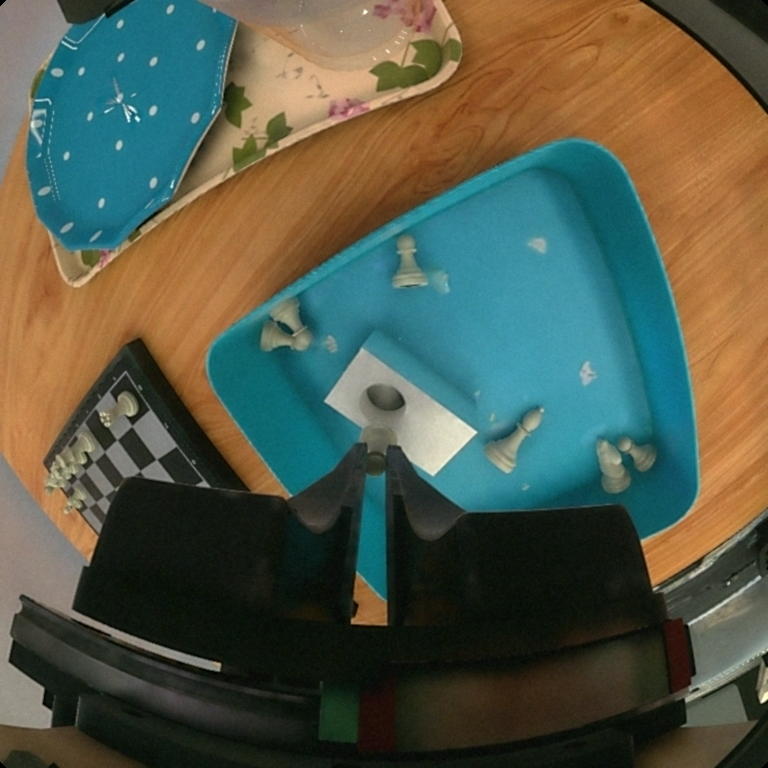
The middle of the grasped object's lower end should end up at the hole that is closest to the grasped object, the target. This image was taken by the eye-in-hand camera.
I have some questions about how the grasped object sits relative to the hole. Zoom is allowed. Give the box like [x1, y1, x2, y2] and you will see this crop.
[330, 340, 460, 470]
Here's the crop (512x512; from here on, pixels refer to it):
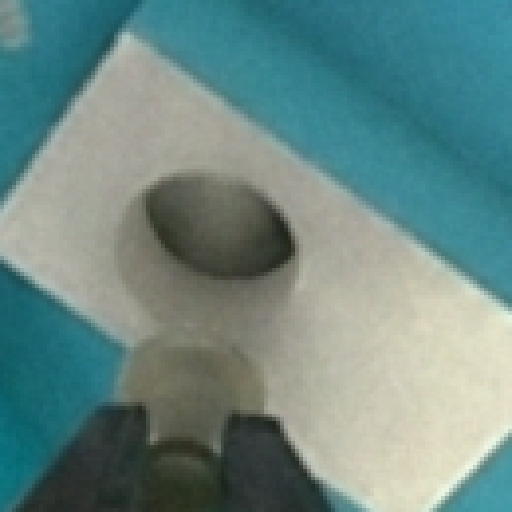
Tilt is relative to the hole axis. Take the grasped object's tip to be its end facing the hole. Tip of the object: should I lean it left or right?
Right.
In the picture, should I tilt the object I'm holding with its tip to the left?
No
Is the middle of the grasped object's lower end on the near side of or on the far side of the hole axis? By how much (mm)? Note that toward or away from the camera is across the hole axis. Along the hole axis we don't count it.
far side, 10.3 mm
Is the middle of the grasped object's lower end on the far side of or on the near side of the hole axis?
far side
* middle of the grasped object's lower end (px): (192, 386)
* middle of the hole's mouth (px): (206, 257)
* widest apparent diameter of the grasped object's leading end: 147 px
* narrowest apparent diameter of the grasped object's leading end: 122 px
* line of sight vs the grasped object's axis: 33 degrees
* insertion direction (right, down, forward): [0.18, -0.39, 0.90]
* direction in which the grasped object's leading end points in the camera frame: [0.06, -0.42, 0.91]
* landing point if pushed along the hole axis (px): (208, 341)
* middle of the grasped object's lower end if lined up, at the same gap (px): (189, 299)
